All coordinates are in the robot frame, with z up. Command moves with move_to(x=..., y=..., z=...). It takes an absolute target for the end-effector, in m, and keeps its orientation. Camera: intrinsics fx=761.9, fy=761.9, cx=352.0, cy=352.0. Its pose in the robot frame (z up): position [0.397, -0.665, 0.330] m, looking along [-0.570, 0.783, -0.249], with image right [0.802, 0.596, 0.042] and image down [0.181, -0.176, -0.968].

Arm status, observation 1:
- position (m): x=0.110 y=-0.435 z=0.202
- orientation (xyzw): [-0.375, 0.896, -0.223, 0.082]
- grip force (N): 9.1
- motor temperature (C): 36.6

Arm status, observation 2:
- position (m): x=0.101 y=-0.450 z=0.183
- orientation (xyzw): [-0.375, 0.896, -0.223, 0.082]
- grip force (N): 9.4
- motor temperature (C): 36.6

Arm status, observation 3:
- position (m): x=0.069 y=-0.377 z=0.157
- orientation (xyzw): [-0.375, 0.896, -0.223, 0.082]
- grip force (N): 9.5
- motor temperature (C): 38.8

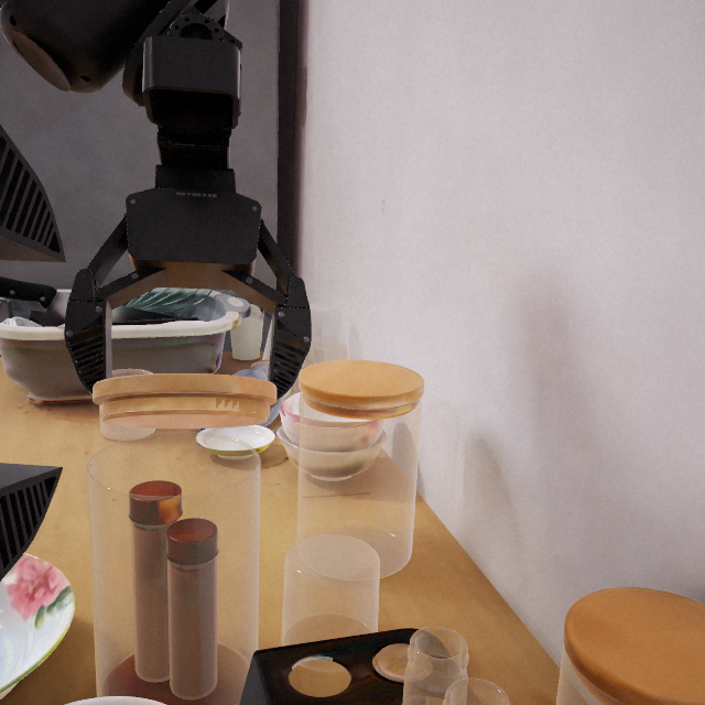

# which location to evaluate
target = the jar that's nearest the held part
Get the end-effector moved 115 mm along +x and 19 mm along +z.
move_to(x=0.184, y=-0.377, z=0.176)
